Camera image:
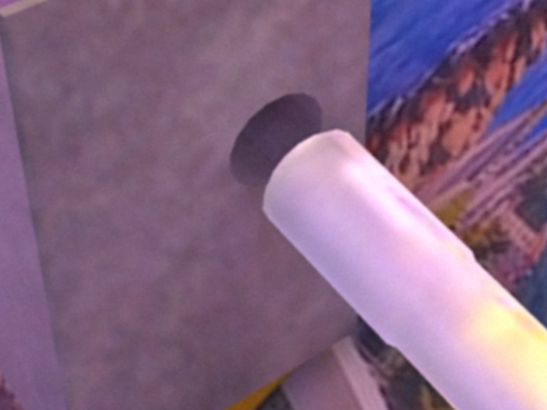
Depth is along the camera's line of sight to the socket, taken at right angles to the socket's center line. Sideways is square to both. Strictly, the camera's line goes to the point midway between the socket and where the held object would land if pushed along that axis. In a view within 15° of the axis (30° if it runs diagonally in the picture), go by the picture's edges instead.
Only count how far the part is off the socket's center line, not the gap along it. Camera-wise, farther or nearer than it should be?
Nearer

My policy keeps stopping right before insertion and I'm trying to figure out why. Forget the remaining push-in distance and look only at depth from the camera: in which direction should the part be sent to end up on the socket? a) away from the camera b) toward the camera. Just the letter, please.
a

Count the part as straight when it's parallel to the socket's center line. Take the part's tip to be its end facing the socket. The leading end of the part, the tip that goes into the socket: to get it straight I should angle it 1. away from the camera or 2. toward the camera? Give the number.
1

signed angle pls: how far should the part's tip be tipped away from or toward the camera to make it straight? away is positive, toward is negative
+7°

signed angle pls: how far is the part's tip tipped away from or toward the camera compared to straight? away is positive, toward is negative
-7°
